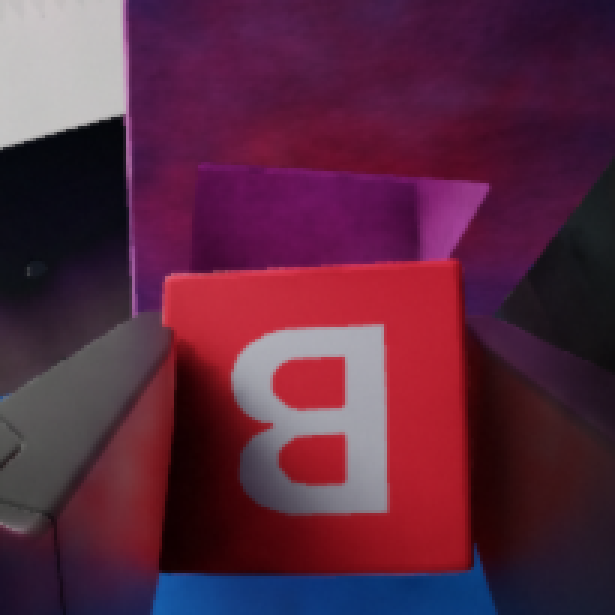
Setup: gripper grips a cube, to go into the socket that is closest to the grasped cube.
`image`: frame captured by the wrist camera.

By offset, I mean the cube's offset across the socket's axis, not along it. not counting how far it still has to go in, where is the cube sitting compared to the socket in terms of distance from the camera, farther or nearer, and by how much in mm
nearer, 2 mm
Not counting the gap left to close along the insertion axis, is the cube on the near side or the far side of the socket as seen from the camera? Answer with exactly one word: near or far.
near
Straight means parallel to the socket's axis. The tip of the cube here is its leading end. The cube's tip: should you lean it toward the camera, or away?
away
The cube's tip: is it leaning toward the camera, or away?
toward
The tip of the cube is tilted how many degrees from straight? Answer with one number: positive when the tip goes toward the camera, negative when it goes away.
+7°
